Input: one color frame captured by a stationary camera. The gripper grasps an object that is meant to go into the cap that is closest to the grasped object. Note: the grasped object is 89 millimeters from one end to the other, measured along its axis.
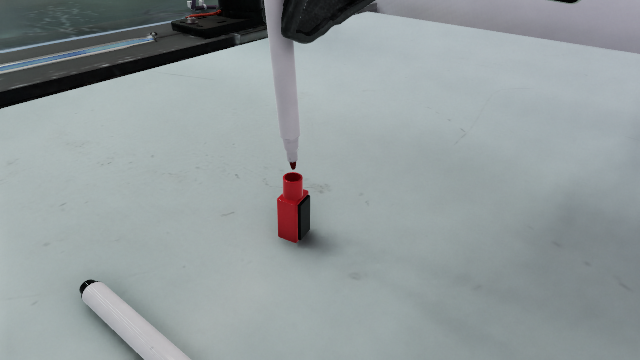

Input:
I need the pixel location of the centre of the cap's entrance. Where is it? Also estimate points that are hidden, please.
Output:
x=292, y=177
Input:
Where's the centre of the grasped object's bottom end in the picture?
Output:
x=293, y=168
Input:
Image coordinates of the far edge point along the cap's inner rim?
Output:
x=292, y=172
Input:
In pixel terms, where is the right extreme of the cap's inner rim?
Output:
x=300, y=177
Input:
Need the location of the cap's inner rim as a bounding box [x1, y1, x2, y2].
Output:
[284, 172, 300, 181]
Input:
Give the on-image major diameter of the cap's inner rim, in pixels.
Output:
16 px
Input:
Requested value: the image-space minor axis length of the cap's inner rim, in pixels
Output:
9 px
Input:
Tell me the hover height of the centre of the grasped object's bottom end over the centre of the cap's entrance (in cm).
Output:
0.27 cm
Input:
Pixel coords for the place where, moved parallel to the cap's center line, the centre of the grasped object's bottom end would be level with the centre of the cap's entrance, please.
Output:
x=293, y=173
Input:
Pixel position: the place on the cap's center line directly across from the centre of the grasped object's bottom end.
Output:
x=292, y=172
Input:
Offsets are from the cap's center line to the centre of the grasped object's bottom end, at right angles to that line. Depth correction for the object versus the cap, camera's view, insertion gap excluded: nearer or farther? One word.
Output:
nearer
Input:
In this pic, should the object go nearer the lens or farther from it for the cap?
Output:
Nearer
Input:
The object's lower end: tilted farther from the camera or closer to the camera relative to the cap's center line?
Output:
Farther
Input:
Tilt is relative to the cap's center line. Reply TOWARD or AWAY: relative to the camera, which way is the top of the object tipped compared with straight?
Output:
TOWARD
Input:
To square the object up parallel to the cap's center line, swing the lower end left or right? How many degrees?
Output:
Left, 4°
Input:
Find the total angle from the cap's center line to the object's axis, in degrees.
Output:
5°
